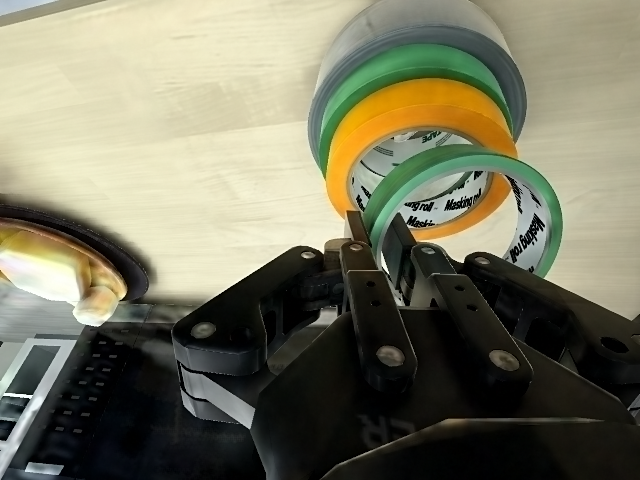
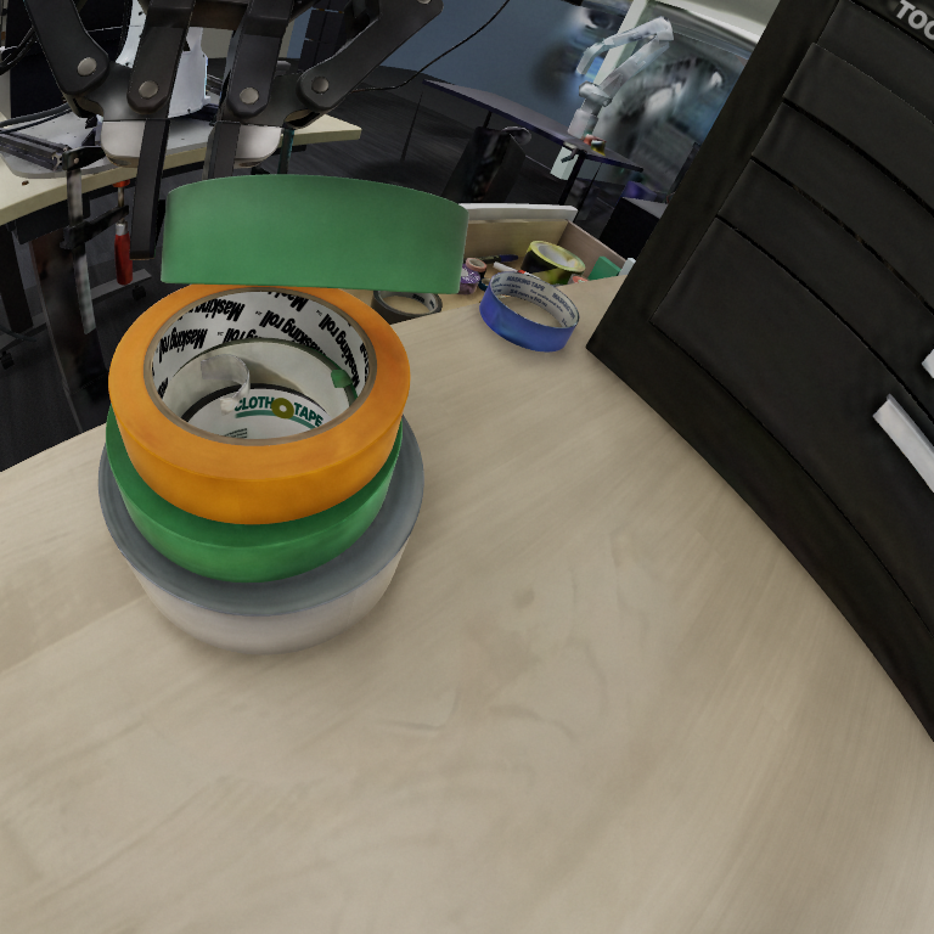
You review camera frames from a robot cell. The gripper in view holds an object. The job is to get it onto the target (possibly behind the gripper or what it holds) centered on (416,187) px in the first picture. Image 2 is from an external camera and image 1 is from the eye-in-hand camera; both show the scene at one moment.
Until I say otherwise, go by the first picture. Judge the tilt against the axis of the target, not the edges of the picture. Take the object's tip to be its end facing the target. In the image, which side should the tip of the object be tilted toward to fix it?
Right
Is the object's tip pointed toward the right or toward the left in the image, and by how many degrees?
Toward the left, 14.9°
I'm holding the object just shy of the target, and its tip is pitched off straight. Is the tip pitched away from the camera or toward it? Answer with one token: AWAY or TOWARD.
AWAY
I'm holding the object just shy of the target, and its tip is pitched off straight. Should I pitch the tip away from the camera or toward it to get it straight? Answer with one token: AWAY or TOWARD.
TOWARD
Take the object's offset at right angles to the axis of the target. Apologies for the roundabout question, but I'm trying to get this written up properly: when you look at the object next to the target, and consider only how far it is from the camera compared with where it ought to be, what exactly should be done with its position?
Move it closer to the camera
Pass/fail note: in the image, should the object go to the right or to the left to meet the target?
To the left
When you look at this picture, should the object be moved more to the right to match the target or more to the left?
left
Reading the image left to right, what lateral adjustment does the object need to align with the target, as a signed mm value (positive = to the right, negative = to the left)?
-13 mm
